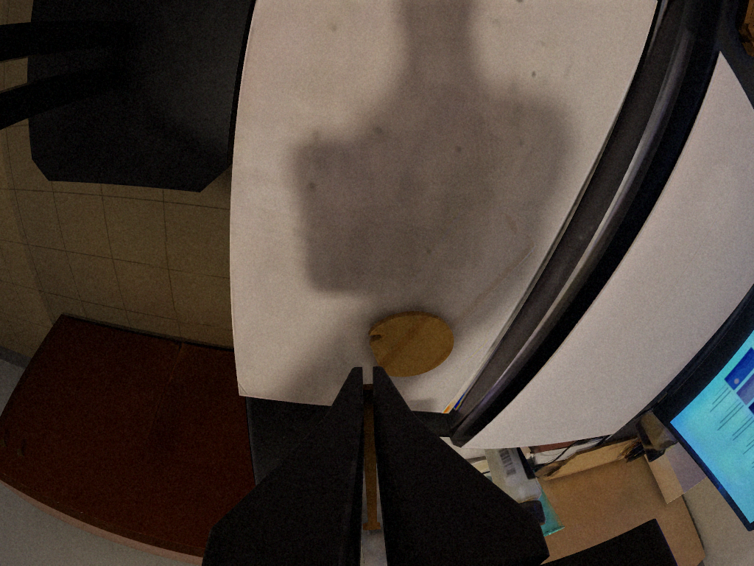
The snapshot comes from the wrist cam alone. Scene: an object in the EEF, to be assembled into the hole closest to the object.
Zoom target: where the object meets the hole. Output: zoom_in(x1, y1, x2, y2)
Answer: zoom_in(320, 466, 420, 566)
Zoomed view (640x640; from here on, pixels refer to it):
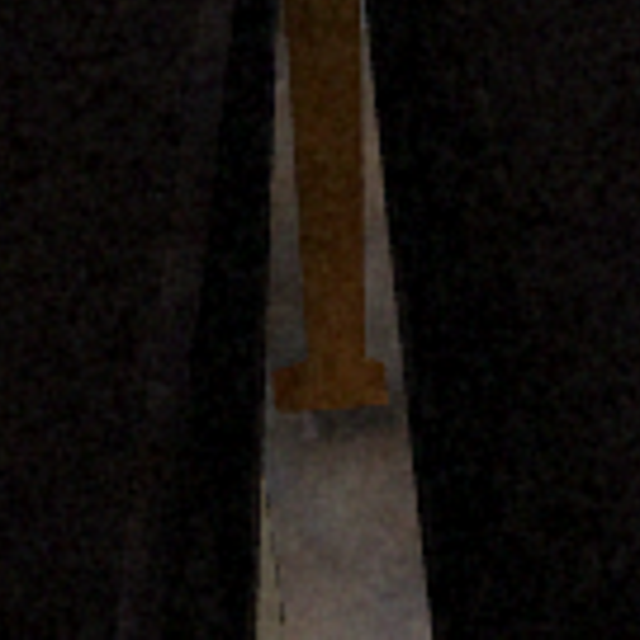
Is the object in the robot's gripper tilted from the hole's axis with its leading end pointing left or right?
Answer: Left
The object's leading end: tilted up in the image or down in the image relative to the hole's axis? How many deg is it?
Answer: Down, 13 degrees
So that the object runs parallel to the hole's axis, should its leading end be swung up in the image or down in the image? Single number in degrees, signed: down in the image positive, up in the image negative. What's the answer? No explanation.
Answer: -13
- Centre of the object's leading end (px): (331, 395)
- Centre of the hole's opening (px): (373, 399)
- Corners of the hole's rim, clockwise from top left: (297, 378), (441, 359), (451, 418), (305, 437)
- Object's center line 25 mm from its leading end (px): (325, 275)
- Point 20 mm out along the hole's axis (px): (355, 357)
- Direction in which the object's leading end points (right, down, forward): [0.01, 0.91, 0.41]
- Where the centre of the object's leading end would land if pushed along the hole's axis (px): (334, 401)
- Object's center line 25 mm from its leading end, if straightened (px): (302, 339)
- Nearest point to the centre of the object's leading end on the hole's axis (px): (371, 393)
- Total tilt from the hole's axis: 14 degrees
